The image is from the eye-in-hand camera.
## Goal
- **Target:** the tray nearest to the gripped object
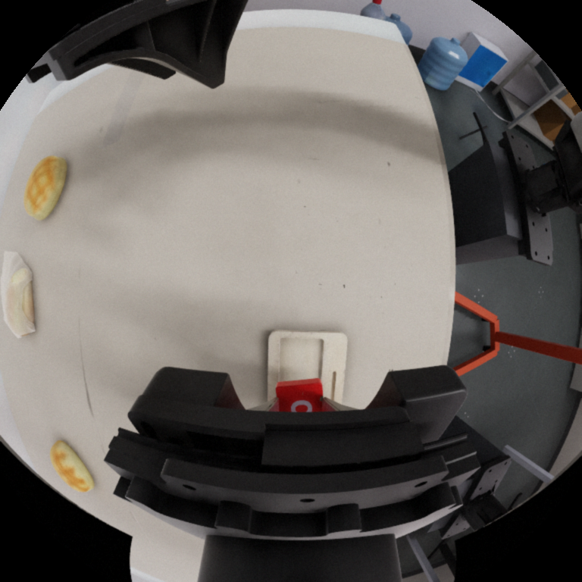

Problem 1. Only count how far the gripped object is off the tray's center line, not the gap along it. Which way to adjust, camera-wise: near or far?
Near.

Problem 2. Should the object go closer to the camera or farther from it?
Closer

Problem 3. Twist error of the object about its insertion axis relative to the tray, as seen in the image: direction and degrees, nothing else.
counterclockwise 8°

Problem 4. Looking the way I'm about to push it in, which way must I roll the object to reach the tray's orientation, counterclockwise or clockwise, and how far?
Clockwise, 8°.

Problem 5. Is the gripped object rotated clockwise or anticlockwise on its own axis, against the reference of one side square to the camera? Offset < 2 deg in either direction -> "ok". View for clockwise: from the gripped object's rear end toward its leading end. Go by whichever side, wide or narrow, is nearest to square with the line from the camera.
Anticlockwise

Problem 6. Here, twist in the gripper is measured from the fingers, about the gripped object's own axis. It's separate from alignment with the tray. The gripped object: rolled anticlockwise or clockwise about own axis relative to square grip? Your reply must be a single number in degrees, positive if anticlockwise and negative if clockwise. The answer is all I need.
6

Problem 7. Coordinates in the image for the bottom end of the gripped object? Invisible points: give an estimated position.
[300, 399]

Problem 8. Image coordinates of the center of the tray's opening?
[300, 380]

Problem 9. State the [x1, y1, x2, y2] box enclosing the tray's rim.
[277, 337, 324, 417]

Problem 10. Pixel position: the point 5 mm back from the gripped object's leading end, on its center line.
[300, 402]

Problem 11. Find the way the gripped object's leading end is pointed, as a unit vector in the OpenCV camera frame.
[0.03, -0.01, 1.00]

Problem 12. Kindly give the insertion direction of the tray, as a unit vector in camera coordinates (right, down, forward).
[0.02, -0.01, 1.00]

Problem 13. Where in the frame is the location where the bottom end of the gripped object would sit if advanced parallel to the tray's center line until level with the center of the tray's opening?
[300, 388]

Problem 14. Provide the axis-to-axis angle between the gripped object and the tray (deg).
0 deg
